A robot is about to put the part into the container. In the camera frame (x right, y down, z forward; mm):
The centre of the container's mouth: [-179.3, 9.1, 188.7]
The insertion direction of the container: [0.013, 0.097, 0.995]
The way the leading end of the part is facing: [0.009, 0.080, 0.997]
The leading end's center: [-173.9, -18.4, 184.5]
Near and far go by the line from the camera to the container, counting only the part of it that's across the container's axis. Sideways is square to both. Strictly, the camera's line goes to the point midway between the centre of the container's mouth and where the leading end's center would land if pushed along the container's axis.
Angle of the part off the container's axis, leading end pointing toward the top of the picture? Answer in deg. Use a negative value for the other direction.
0.9
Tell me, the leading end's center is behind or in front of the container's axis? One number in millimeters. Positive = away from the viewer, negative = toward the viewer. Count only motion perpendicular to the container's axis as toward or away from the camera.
-2.0
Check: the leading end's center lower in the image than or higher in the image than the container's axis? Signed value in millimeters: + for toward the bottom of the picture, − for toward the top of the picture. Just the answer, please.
-27.5
